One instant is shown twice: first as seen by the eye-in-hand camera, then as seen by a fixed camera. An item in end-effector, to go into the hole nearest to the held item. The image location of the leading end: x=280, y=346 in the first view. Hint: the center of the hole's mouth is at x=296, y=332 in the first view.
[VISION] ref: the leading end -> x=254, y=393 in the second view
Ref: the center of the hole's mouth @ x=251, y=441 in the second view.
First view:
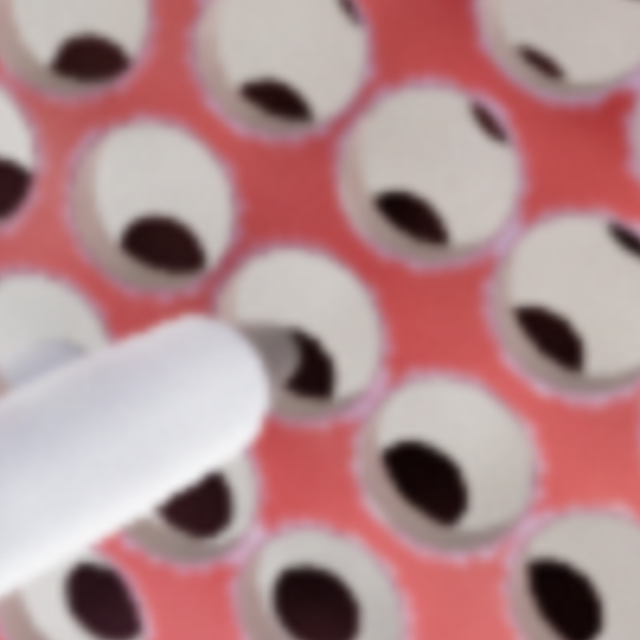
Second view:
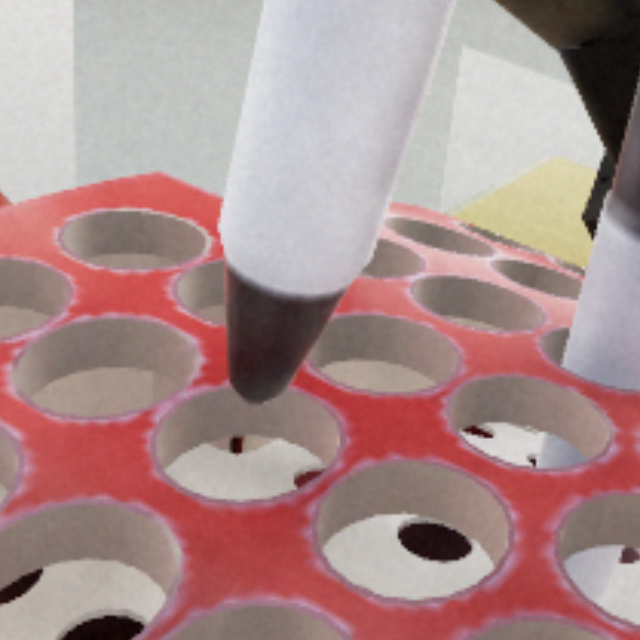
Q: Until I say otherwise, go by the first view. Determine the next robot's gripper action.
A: Tilt the item's rear end 8.8° right and 2.3° down in the image, pivoting on its leading end. Then slide it straight in.
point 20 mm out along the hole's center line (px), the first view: x=220, y=411
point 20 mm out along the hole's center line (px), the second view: x=267, y=197
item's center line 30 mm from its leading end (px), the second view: x=358, y=7
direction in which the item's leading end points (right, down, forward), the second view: [-0.31, 0.85, 0.42]
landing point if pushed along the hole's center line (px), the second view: x=251, y=443
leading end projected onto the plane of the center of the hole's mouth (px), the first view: x=295, y=329
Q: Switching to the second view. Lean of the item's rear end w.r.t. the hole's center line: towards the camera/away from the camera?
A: towards
